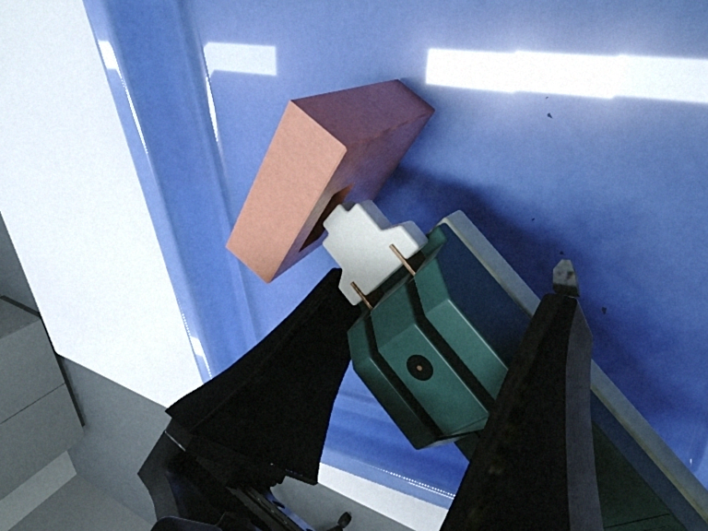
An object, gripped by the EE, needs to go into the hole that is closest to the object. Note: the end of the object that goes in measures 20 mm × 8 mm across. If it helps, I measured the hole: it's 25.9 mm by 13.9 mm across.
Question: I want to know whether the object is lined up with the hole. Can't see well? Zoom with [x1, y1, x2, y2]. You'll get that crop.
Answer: [240, 110, 540, 410]
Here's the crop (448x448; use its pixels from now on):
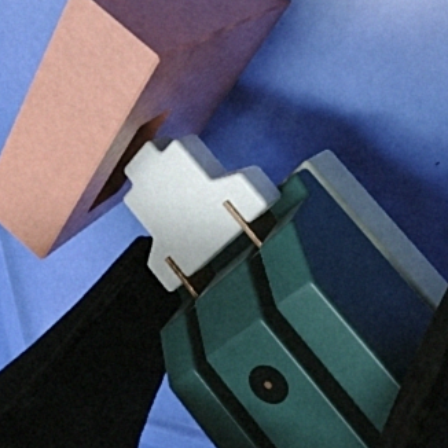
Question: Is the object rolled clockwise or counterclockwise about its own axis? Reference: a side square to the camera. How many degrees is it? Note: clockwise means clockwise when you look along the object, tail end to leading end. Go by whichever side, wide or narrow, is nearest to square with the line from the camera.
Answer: Counterclockwise, 34 degrees
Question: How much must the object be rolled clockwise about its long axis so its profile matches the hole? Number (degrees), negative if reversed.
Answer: -3
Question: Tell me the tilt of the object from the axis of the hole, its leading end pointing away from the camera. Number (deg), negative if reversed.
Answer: 3
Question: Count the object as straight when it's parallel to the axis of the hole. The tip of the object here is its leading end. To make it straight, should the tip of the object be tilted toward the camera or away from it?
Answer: The tip should be tilted 3° toward the camera.
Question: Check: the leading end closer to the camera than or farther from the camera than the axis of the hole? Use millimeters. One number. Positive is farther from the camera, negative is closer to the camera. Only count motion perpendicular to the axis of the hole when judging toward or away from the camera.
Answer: 0.0
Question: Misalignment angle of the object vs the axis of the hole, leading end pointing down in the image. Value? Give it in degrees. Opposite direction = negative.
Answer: -9
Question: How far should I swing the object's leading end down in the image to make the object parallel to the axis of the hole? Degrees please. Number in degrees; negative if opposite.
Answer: 9
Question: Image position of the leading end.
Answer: [145, 151]
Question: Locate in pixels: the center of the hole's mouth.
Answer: [128, 161]
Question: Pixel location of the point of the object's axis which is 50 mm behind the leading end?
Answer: [300, 340]
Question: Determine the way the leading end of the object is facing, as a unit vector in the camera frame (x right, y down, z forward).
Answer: [-0.63, -0.77, 0.14]
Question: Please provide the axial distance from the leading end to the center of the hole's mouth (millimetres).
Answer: 1.3 mm
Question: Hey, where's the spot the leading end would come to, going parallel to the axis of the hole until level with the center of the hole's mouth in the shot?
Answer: [140, 147]
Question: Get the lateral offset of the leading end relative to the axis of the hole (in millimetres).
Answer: 3.9 mm
